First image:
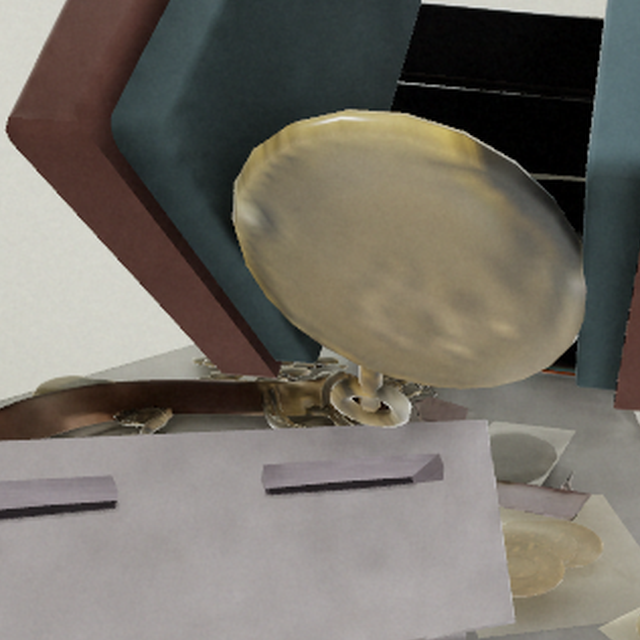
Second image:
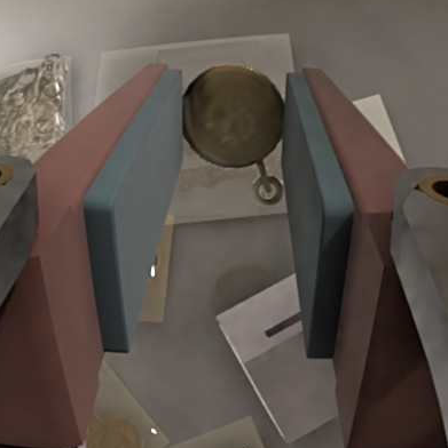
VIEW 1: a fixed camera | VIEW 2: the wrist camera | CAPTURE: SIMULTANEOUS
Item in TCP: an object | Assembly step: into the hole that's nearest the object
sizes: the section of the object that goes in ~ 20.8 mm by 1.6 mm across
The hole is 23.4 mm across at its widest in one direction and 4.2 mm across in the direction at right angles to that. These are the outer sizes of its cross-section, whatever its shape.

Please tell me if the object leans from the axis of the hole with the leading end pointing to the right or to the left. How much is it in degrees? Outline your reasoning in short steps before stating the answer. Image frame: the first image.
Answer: Leading end at (365, 420)
30 mm back along its center line: (463, 171)
If it were straight, that would be at (452, 252)
The difference has a component of 11.3 px to the right
At about 21.35 px/mm, that's 11.3 / 21.35 = 0.5 mm
Its rear end leans asin(0.5 / 30) = 1° that way, so its leading end points to the left
Answer: 1° left
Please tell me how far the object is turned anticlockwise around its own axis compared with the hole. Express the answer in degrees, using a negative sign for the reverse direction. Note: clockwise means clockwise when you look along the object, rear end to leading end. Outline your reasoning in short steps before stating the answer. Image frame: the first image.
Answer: Across its leading end, its midline runs from (334, 411) to (395, 428)
Matched to the hole, that would run from (333, 420) to (395, 419)
So it's rolled about 20° clockwise
Answer: -20
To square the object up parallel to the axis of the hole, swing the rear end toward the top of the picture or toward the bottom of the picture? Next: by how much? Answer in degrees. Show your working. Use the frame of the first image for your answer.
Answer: Leading end at (365, 420)
30 mm back along its center line: (463, 171)
If it were straight, that would be at (452, 252)
The difference has a component of 87.6 px toward the top of the picture
At about 19.72 px/mm, that's 87.6 / 19.72 = 4.4 mm
Its rear end leans asin(4.4 / 30) = 8° that way, so its leading end points toward the bottom of the picture
Answer: 8° down
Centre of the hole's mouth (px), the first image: (358, 473)
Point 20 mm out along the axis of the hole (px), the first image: (382, 438)
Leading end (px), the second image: (273, 204)
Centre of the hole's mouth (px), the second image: (309, 310)
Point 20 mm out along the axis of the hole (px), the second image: (274, 234)
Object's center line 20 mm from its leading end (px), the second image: (234, 120)
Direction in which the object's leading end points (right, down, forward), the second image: [0.39, 0.81, 0.43]
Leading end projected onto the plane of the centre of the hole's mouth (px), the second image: (319, 305)
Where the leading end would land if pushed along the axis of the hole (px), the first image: (338, 471)
